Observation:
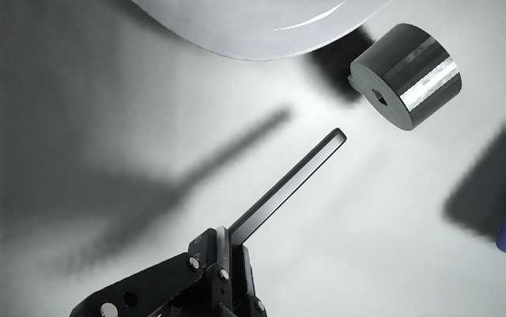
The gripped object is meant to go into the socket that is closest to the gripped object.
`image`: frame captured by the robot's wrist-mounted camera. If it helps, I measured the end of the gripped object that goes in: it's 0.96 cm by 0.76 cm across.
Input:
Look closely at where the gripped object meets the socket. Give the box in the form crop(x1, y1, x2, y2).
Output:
crop(270, 40, 410, 180)
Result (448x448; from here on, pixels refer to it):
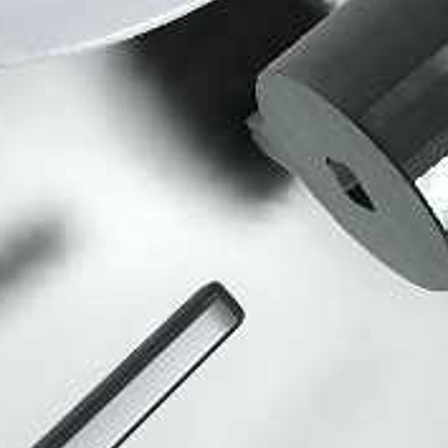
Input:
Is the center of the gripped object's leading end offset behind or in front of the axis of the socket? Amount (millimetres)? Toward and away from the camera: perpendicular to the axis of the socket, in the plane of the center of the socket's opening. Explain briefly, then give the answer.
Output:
Leading end at (231, 295), socket at (350, 184)
Gap along the axis ≈ 28.8 mm
Pushed straight in, it lands at (360, 190)
Its miss has a component of 4.0 px toward the viewer
Scale that way ≈ 1.6 px/mm
Offset = 4.0 / 1.6 = 2.5 mm
Answer: in front, 2.5 mm
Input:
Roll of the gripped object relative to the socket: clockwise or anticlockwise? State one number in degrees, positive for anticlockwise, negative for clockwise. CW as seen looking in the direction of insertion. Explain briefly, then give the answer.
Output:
Across its leading end, its midline runs from (215, 277) to (246, 314)
Matched to the socket, that would run from (218, 278) to (243, 313)
So it's rolled about 14° anticlockwise
Answer: 14
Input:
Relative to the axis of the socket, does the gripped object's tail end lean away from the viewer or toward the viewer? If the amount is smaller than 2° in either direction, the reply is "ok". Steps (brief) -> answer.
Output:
If it were straight, the gripped object would be seen about 83° from end-on
It's seen about 74° from end-on
Its tail end leans 83 - 74 = 9° toward the viewer, so its leading end points away from the viewer
Answer: toward
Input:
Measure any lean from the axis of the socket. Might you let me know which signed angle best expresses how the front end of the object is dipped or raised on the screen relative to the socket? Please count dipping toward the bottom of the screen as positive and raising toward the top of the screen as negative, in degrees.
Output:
-5°
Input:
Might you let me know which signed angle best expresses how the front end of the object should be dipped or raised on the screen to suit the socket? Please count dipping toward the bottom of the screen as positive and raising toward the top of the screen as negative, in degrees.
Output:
+5°
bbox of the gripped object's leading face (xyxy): [212, 277, 249, 314]
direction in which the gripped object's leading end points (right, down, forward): [0.72, -0.69, 0.03]
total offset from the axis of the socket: 3.2 mm
